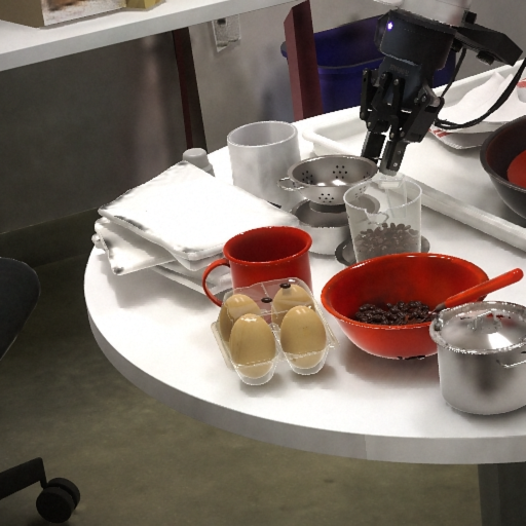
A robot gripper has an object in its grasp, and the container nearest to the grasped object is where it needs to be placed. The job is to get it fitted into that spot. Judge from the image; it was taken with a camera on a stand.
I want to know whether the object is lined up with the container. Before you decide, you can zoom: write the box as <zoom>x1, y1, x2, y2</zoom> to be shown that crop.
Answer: <zoom>270, 110, 420, 260</zoom>
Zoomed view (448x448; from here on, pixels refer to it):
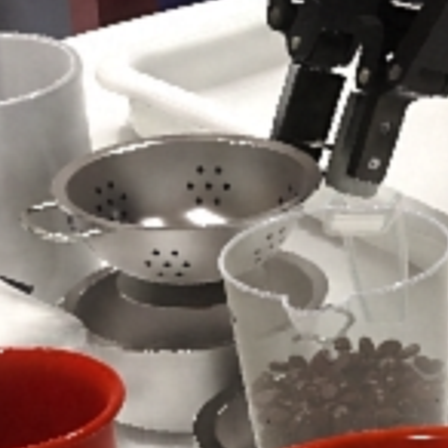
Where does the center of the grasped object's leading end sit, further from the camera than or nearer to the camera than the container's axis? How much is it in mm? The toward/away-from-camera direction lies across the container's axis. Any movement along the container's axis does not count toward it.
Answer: Hard to tell from this view: somewhere between 9.0 mm nearer and 4.0 mm further. A closer look or another angle would help.
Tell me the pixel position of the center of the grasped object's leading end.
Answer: (191, 281)
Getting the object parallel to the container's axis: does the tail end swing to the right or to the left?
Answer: Left
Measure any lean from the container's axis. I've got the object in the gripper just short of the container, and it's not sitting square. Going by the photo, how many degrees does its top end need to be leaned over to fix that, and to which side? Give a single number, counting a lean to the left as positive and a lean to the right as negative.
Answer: 2.4°
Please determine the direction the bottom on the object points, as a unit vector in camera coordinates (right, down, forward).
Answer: [0.07, 0.91, 0.40]
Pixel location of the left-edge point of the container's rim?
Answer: (73, 309)
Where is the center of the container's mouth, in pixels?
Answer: (194, 296)
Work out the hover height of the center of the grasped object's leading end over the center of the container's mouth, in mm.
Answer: 5.6
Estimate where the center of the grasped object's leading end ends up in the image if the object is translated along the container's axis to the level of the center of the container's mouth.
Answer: (193, 295)
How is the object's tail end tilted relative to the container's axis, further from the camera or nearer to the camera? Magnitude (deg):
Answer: 1.2° further
